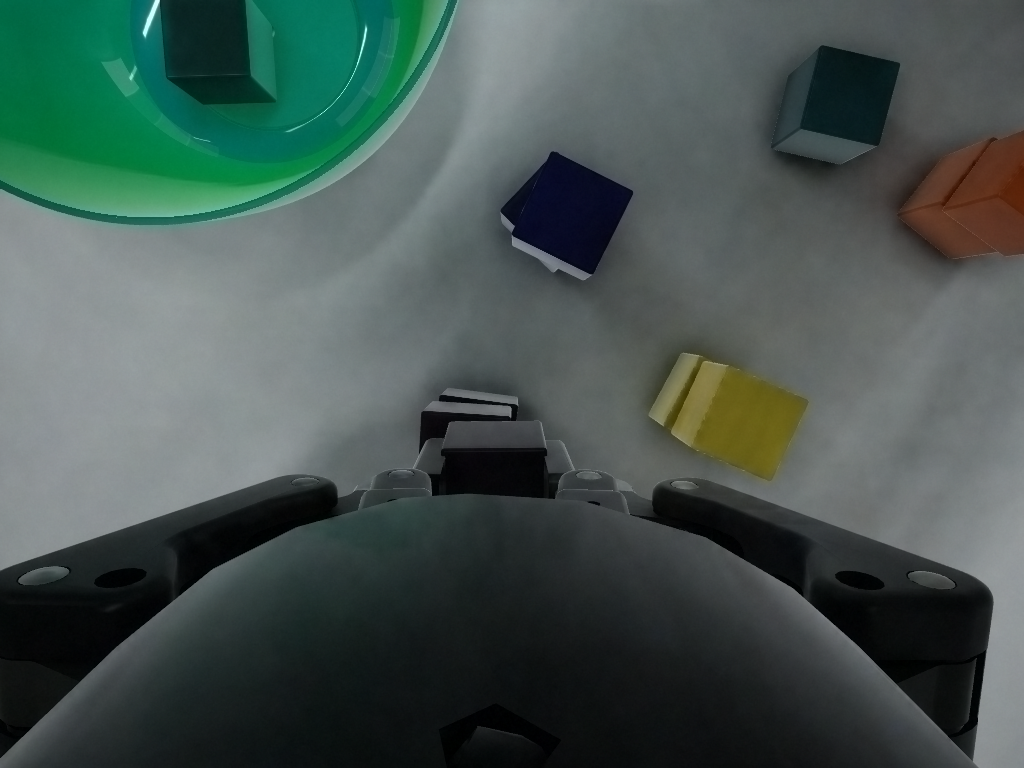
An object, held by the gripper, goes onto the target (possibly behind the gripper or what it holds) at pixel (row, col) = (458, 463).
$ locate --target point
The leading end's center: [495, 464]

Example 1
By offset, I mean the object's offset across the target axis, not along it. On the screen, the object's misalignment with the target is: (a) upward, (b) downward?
(b) downward
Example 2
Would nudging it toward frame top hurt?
No
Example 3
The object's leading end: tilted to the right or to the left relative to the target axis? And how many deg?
Left, 1.2°
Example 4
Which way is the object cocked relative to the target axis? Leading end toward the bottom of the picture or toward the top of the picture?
Up
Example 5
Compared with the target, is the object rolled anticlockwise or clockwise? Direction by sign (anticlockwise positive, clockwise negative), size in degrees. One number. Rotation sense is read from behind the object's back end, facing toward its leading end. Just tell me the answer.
3.8
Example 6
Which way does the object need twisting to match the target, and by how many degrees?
Clockwise, 3.8°
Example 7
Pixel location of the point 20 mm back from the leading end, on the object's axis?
[494, 491]
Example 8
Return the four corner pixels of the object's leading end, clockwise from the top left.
[448, 420], [541, 420], [540, 507], [450, 507]
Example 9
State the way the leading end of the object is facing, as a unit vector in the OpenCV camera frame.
[-0.02, -0.21, 0.98]
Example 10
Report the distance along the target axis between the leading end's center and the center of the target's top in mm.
Can't tell exactly from nearly end-on: probably 0 to 17 mm. A side view would settle it.
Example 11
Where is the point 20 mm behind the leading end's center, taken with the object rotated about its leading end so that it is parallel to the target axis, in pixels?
[493, 481]
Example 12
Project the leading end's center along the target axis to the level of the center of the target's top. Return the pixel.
[495, 462]
